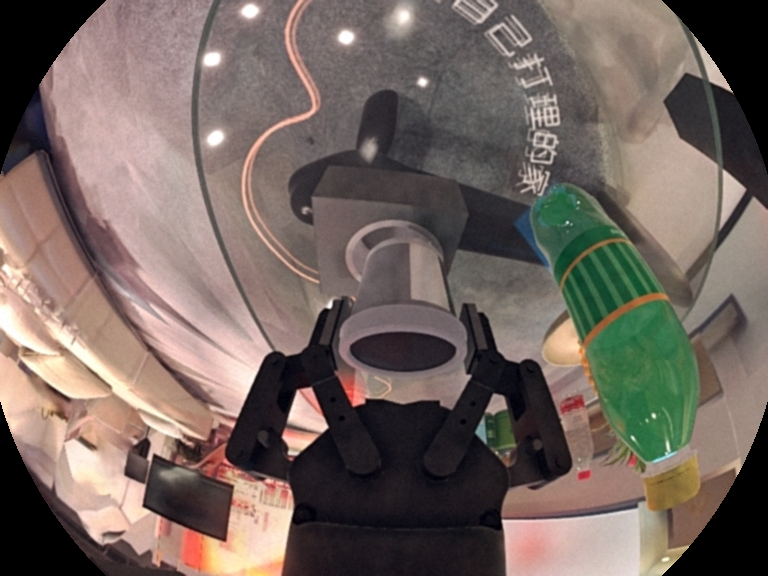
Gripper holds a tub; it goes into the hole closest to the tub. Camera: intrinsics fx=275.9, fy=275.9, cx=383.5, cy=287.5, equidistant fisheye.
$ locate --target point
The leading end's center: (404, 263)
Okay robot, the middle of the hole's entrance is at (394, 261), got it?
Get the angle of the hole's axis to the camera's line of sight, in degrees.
42°
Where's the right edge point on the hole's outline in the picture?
(436, 262)
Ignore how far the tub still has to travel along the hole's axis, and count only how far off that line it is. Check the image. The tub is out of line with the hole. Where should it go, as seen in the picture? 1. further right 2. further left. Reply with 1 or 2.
2
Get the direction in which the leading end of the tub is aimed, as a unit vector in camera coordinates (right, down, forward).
[0.06, -0.79, 0.61]
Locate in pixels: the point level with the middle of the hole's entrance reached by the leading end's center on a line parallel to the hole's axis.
(404, 257)
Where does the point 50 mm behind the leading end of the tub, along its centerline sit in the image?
(403, 328)
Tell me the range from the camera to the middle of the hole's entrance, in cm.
19.6 cm
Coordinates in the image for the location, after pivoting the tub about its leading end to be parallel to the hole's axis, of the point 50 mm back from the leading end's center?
(404, 324)
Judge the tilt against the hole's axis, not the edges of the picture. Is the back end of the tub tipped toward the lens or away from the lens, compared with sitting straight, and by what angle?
Away from the lens, 4°
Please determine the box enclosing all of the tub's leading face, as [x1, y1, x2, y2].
[367, 235, 441, 286]
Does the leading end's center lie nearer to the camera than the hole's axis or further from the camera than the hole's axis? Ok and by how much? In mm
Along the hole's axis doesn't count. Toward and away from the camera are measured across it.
nearer, 4 mm
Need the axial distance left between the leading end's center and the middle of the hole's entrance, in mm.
7 mm
